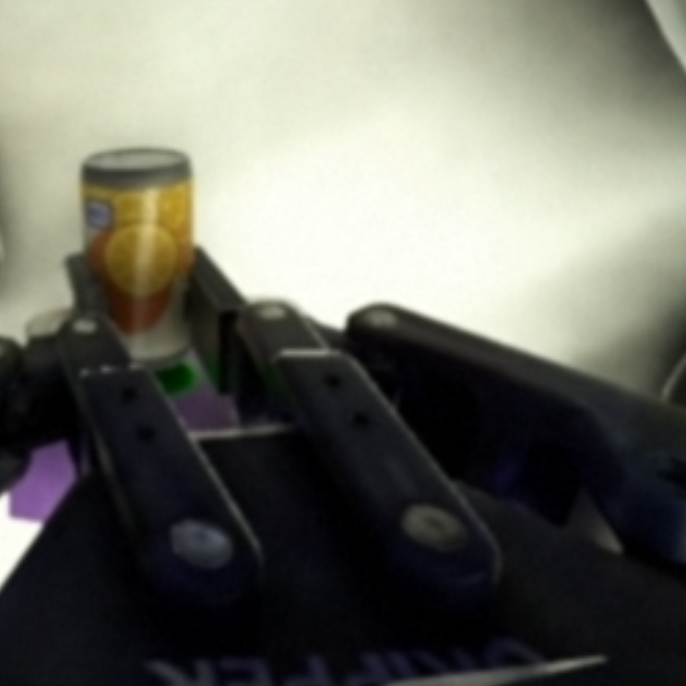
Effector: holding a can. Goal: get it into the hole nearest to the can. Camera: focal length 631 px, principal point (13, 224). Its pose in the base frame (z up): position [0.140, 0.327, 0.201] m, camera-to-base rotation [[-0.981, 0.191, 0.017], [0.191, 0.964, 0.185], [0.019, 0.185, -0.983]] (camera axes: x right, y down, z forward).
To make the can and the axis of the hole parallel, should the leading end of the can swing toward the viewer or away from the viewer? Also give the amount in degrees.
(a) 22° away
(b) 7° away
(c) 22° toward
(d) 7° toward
d
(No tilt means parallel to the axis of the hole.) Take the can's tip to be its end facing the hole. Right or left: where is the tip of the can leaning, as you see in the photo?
right
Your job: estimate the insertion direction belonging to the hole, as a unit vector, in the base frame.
[0.20, 0.98, 0.00]
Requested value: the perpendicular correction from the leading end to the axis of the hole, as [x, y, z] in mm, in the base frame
[0.1, 0.0, -0.2]
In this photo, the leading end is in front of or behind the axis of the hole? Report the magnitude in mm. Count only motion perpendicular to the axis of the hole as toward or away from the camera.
0 mm
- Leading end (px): (139, 346)
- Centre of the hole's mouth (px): (137, 369)
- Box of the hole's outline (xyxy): [84, 349, 192, 393]
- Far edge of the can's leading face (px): (140, 324)
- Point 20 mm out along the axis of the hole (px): (141, 298)
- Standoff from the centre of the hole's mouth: 7 mm
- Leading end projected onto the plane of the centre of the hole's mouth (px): (138, 370)
